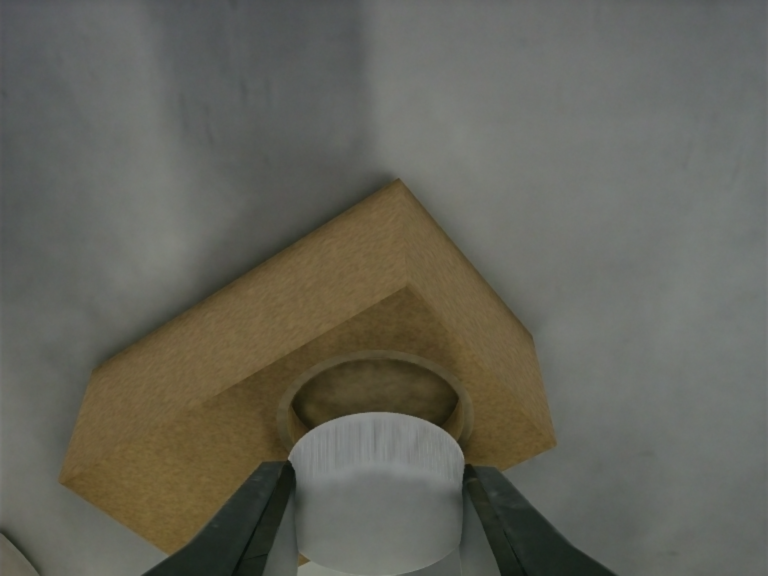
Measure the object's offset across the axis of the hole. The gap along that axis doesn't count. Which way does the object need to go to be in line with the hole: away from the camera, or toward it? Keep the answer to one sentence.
It needs to go toward the camera.

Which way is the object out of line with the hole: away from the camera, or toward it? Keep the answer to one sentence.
It is out of line away from the camera.

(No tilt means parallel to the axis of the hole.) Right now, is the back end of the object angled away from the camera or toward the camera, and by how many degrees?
Away from the camera, 4 degrees

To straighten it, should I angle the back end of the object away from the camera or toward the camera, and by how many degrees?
Toward the camera, 4 degrees
